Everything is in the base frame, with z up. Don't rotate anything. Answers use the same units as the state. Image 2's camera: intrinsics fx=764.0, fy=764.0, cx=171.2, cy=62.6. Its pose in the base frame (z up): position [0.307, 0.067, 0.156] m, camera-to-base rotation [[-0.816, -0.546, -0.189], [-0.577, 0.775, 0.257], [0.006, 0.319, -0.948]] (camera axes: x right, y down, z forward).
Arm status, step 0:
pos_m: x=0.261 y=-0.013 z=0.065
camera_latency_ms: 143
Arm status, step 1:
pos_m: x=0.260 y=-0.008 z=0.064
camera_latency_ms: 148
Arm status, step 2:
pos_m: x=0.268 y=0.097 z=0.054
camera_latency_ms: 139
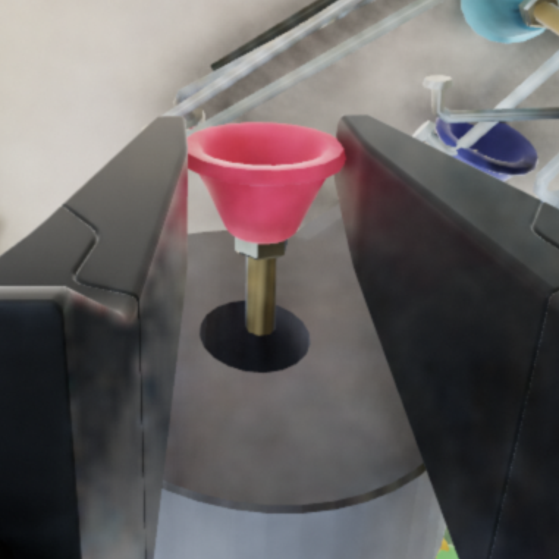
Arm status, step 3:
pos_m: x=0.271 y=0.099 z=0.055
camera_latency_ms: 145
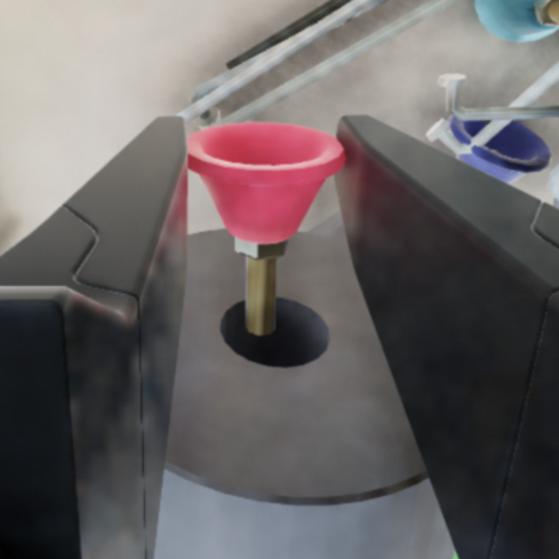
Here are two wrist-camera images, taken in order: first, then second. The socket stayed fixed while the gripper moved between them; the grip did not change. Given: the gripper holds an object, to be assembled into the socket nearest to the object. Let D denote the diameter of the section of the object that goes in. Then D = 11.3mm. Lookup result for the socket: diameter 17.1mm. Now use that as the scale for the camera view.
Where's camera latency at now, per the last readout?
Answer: 145 ms

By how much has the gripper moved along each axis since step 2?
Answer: x=0.003 y=0.002 z=0.001
